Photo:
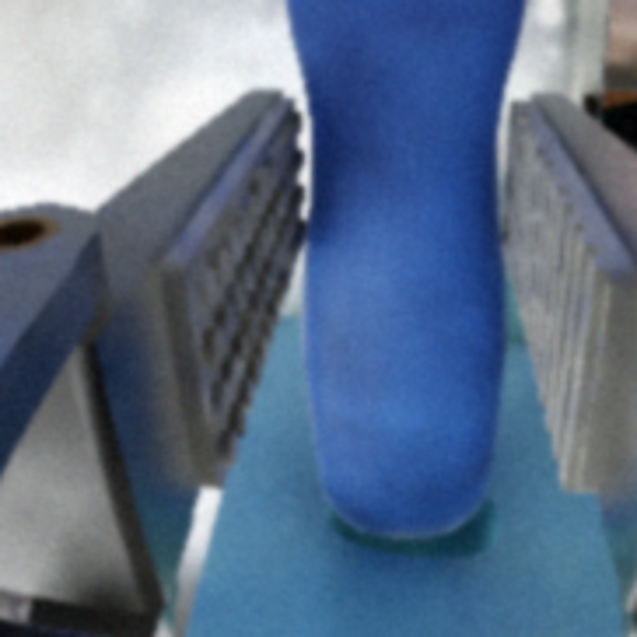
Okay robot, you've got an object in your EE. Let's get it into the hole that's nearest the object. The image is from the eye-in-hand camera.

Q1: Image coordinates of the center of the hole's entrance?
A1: (414, 515)
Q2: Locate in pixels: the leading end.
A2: (405, 522)
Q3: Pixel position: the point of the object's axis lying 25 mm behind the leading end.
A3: (404, 432)
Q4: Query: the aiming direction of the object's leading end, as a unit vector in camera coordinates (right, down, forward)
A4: [-0.02, 0.90, 0.44]
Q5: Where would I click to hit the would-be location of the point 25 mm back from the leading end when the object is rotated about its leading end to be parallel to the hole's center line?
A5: (424, 432)
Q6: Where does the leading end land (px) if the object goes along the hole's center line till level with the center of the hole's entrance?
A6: (404, 527)
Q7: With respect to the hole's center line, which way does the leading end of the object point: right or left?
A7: Right
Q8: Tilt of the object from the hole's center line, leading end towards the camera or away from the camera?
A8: Away
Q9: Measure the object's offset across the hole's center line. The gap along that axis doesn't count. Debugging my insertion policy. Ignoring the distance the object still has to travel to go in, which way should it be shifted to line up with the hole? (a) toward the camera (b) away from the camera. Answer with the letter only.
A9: b
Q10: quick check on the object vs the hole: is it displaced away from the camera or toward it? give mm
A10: toward the camera, 4 mm
